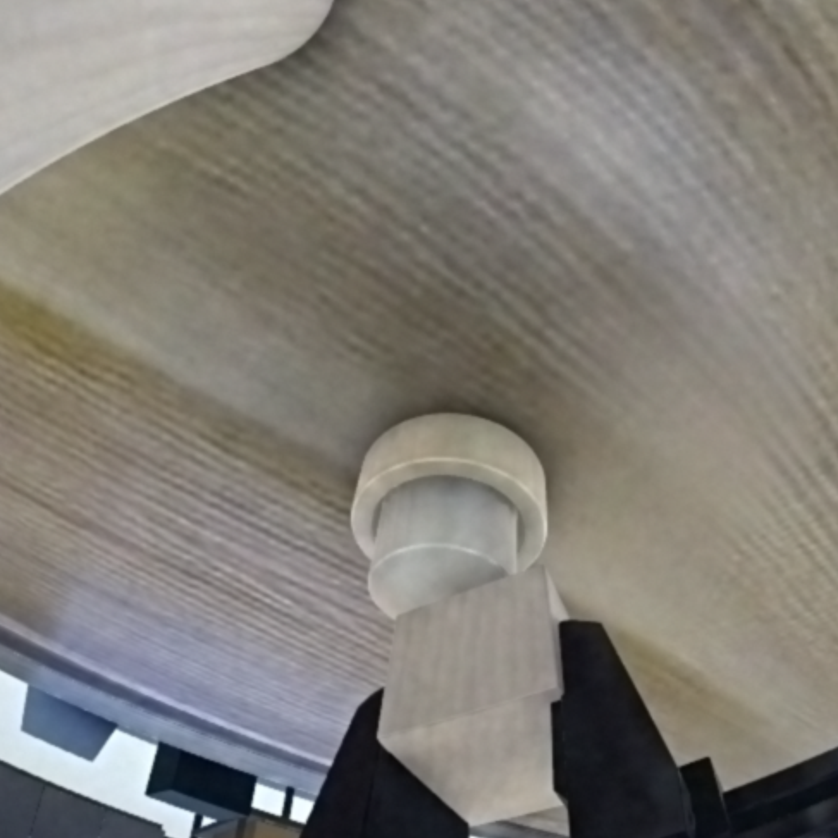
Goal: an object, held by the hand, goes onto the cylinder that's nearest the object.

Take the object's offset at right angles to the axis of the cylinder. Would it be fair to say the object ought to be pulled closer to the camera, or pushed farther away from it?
pulled
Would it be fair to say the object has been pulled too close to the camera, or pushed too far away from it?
pushed
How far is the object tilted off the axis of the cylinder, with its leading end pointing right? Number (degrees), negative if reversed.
-1
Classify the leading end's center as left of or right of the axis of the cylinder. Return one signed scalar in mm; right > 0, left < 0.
+11.8
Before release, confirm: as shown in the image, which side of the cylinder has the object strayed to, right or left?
Right
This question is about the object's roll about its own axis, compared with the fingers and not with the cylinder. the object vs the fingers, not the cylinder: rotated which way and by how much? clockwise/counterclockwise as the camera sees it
clockwise, 5°
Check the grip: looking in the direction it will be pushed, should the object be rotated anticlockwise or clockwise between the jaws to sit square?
It should be rotated anticlockwise between the jaws.
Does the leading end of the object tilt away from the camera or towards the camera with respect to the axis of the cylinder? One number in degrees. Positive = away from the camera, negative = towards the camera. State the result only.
+15
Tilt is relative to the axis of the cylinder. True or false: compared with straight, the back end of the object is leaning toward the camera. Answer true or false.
true
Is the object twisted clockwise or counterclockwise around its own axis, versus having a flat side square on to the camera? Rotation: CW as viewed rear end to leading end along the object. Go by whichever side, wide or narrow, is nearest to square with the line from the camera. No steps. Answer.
counterclockwise
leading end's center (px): (499, 644)
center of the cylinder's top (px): (441, 594)
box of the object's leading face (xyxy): [395, 562, 594, 711]
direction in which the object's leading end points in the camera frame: [0.01, -0.58, 0.81]
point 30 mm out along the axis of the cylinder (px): (427, 736)
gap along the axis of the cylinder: 8.5 mm
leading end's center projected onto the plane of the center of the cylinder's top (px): (500, 608)
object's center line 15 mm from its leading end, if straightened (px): (497, 715)
